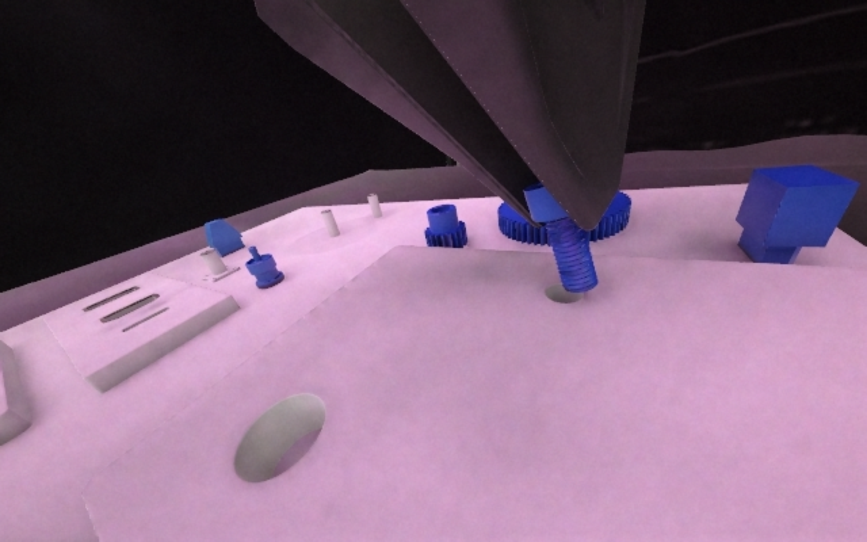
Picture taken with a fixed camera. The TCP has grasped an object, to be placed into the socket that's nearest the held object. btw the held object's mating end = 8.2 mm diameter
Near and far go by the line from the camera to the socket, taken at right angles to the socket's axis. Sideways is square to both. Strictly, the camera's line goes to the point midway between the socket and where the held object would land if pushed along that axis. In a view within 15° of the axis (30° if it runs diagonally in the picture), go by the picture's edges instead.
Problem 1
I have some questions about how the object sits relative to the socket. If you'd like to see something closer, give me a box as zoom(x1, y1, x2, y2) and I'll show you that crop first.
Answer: zoom(500, 150, 660, 310)
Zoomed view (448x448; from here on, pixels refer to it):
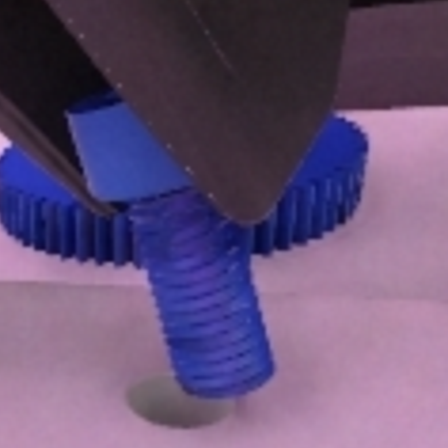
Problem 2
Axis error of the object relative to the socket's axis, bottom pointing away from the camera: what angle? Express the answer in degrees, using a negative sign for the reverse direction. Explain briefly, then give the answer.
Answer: If it were straight, the object would be seen about 57° from end-on
It's seen about 62° from end-on
Its upper end leans 62 - 57 = 5° farther from the camera, so its bottom points closer to the camera
Answer: -5
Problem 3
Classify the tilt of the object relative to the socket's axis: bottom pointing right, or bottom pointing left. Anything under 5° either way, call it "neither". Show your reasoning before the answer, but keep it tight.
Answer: Bottom at [225, 376]
20 mm back along its center line: [167, 173]
If it were straight, that would be at [240, 167]
The difference has a component of 73.3 px left
At about 13.63 px/mm, that's 73.3 / 13.63 = 5.4 mm
Its upper end leans asin(5.4 / 20) = 16° that way, so its bottom points right
Answer: Right
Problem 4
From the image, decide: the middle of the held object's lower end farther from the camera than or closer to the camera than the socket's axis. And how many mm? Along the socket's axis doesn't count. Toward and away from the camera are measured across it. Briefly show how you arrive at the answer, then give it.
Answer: Bottom at [225, 376], socket at [178, 397]
Gap along the axis ≈ 2.9 mm
Pushed straight in, it lands at [223, 401]
Its miss has a component of 0.8 px closer to the camera
Scale that way ≈ 6.04 px/mm
Offset = 0.8 / 6.04 = 0.1 mm
Answer: Closer, 0.1 mm
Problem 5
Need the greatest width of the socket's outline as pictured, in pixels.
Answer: 105 px
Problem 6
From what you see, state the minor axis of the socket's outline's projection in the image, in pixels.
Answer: 54 px
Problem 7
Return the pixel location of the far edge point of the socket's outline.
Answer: [181, 371]
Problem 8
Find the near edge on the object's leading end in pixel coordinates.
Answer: [224, 399]
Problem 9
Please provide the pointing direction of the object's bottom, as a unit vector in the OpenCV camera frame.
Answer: [0.40, 0.88, 0.28]
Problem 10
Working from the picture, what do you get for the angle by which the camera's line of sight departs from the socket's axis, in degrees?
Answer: 55°
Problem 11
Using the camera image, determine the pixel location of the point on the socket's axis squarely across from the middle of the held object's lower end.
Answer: [179, 372]
